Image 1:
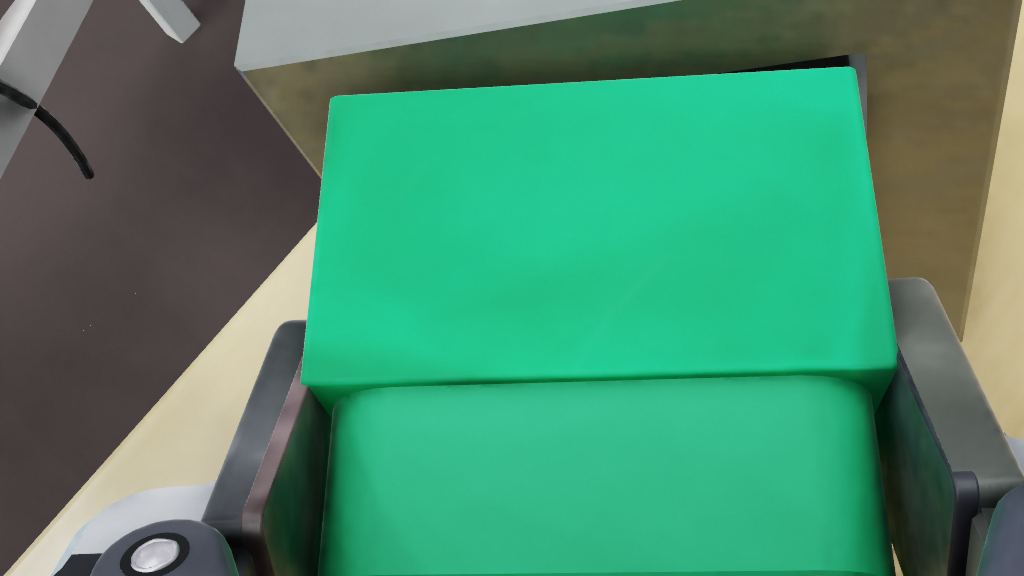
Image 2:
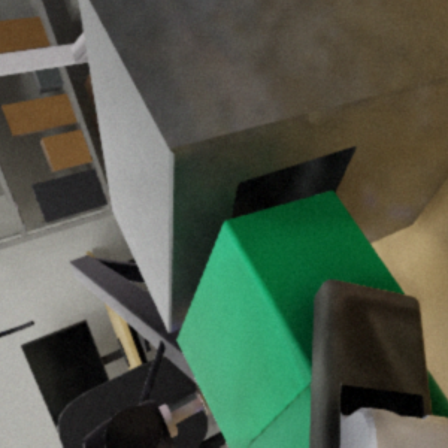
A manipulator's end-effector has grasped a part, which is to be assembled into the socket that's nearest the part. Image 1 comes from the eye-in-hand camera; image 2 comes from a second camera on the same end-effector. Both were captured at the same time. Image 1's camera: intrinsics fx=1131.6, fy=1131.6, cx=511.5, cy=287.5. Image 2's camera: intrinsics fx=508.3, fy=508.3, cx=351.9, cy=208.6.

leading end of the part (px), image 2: (248, 271)
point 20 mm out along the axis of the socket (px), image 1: (633, 283)
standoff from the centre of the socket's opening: 6.8 mm
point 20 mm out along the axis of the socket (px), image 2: (312, 289)
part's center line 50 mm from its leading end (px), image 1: (600, 530)
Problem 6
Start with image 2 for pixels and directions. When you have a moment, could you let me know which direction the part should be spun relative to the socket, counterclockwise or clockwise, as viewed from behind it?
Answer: Counterclockwise
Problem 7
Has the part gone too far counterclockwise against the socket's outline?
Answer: No
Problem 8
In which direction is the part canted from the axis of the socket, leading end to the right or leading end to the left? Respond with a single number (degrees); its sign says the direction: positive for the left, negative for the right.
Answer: 1
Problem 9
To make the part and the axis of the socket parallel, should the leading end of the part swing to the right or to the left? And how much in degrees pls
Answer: right, 1°
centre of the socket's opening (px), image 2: (278, 231)
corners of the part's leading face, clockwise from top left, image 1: (328, 95), (857, 65), (822, 202), (382, 222)
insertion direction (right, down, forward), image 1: [0.03, -0.89, 0.46]
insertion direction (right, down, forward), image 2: [-0.52, -0.78, 0.34]
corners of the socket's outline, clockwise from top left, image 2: (238, 183), (357, 145), (303, 261), (216, 299)
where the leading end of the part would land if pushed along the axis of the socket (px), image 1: (592, 110)
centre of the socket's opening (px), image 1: (630, 158)
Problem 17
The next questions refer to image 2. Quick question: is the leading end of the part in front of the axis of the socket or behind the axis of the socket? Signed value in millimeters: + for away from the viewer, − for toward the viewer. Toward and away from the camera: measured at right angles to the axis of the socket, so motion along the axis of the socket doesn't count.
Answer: -1.7
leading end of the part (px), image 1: (592, 152)
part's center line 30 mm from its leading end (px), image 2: (303, 367)
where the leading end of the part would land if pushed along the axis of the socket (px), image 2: (237, 251)
